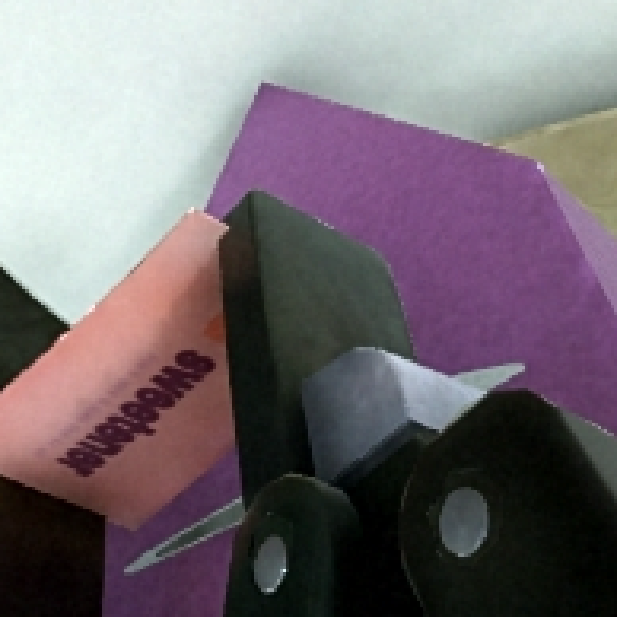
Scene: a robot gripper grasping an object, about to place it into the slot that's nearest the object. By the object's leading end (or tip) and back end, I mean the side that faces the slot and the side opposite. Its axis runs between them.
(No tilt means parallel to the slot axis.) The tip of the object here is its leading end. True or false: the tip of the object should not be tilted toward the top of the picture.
True

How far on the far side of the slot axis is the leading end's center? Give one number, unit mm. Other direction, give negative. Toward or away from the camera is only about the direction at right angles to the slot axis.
-4.5

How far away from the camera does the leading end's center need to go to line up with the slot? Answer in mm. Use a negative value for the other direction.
4.5

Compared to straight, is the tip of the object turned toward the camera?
Yes

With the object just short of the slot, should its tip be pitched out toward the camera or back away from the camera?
Back away from the camera

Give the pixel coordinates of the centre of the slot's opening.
(298, 480)

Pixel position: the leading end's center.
(250, 435)

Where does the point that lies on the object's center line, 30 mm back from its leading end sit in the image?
(70, 357)

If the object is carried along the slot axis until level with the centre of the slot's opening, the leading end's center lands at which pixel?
(320, 482)
